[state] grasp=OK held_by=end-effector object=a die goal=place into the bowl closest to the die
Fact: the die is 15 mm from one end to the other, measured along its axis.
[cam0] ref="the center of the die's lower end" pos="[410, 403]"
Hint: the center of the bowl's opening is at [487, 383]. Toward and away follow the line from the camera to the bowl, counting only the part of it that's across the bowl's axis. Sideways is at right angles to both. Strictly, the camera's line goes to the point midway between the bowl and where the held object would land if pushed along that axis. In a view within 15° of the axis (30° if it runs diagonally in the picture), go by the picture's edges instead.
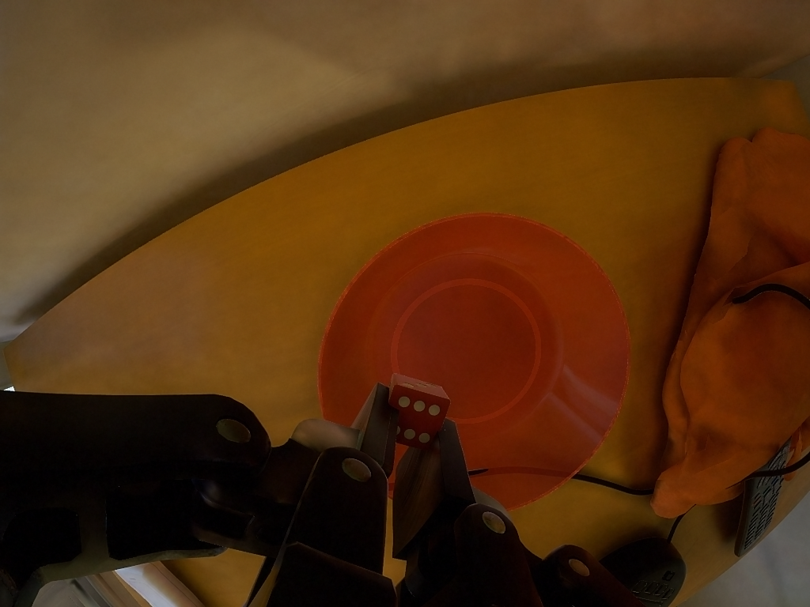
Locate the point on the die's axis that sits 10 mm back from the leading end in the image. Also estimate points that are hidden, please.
[412, 414]

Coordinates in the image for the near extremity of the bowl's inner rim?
[426, 224]

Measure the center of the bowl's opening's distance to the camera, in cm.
12.9 cm

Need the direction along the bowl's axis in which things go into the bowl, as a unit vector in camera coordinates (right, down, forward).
[0.00, -0.10, 1.00]

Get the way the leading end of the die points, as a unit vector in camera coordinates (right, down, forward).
[-0.06, -0.02, 1.00]

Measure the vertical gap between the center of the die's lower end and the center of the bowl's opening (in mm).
25.2

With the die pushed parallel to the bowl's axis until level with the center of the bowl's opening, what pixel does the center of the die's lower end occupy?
[408, 376]

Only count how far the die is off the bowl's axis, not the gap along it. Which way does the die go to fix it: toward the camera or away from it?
Away from the camera, 13.2 mm.

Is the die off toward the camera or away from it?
toward

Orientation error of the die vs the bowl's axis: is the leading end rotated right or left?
Left

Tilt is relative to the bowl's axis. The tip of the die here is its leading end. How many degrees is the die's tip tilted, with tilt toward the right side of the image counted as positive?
-4.8°
